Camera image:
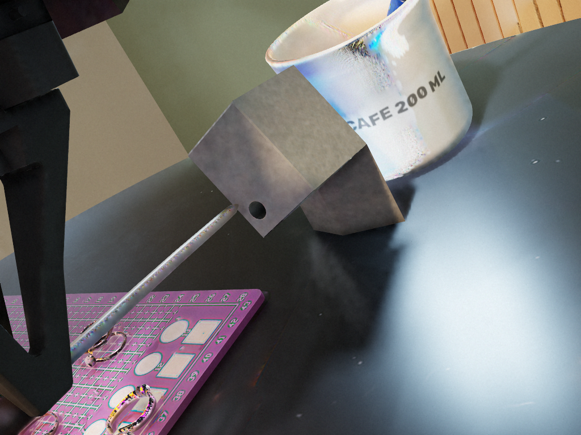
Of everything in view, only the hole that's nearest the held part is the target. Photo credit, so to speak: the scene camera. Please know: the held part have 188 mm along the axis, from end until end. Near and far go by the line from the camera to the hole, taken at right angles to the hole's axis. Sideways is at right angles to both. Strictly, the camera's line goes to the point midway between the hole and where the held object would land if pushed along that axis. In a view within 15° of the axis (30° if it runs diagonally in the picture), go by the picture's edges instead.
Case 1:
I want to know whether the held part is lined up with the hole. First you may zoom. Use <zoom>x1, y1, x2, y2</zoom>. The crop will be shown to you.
<zoom>180, 150, 290, 260</zoom>
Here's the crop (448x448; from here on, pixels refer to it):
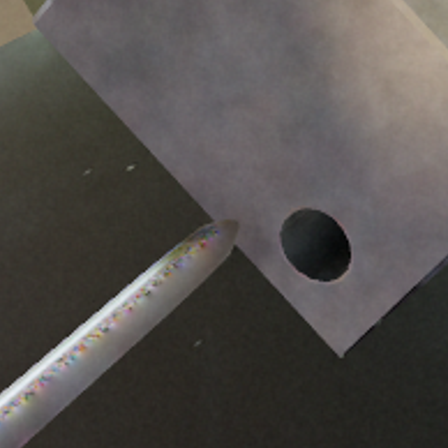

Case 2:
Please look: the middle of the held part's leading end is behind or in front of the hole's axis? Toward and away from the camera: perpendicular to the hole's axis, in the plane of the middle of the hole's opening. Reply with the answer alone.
behind

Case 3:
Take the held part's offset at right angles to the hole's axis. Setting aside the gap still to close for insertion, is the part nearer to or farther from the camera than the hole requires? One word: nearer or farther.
farther

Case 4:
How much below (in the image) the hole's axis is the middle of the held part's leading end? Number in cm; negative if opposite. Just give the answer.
-0.6

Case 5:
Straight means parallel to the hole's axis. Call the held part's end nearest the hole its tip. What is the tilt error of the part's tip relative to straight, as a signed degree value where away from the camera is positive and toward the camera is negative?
-2°

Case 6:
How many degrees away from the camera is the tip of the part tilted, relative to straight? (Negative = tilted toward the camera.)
-2°

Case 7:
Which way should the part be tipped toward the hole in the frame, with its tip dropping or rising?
dropping

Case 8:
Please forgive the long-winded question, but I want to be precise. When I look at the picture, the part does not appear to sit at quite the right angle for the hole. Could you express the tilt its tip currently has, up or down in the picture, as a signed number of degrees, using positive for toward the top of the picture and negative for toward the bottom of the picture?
+2°
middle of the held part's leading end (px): (235, 223)
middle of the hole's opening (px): (315, 244)
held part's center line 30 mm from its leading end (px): (48, 384)
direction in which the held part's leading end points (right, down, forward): [0.48, -0.46, 0.75]
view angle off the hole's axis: 41 deg
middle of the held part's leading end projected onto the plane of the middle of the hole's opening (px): (263, 201)
